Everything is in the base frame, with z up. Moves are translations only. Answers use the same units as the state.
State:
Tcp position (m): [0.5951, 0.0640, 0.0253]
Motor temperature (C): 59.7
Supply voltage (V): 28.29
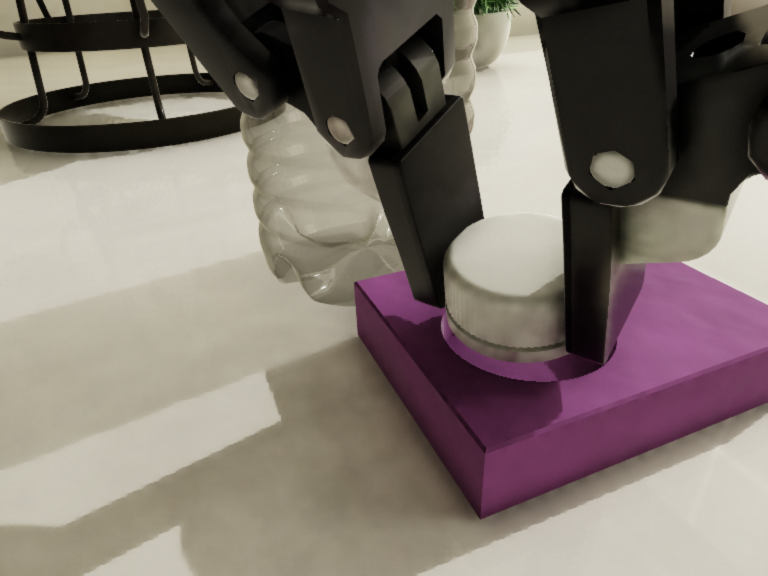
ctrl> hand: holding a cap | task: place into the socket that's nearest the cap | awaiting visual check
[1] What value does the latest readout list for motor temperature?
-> 59.7 C

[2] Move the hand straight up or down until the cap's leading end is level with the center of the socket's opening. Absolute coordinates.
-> [0.5951, 0.0640, 0.0196]
